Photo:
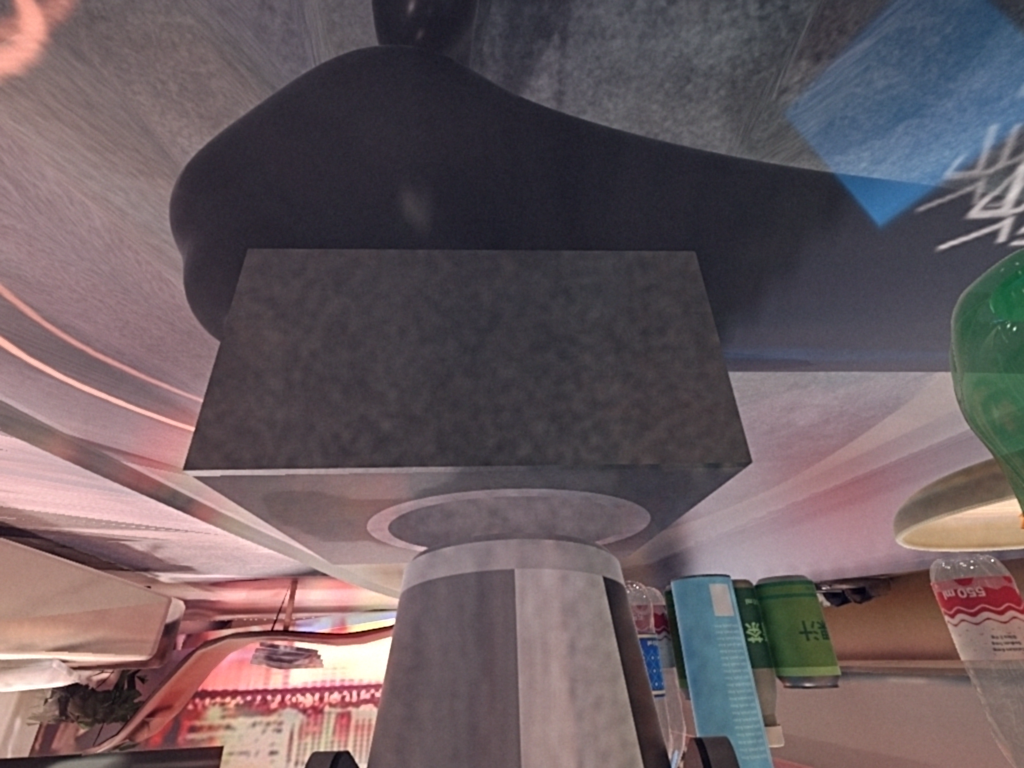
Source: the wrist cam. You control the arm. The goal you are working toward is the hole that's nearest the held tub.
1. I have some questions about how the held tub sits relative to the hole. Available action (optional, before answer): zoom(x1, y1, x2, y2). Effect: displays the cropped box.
zoom(310, 378, 700, 768)
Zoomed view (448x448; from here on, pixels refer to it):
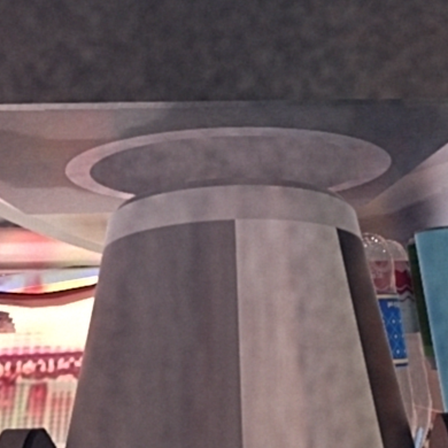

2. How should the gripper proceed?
Tilt the held tub's tail end 6 deg farther from the camera, pivoting on its leading end. Shift the held tub 0.7 mm closer to the camera. Then push it straight in.
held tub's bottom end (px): (232, 215)
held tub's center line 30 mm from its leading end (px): (237, 382)
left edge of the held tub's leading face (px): (113, 219)
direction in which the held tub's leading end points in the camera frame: [-0.03, -0.82, 0.57]
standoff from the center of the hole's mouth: 8.4 mm
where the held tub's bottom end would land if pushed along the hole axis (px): (230, 175)
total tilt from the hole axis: 6 deg
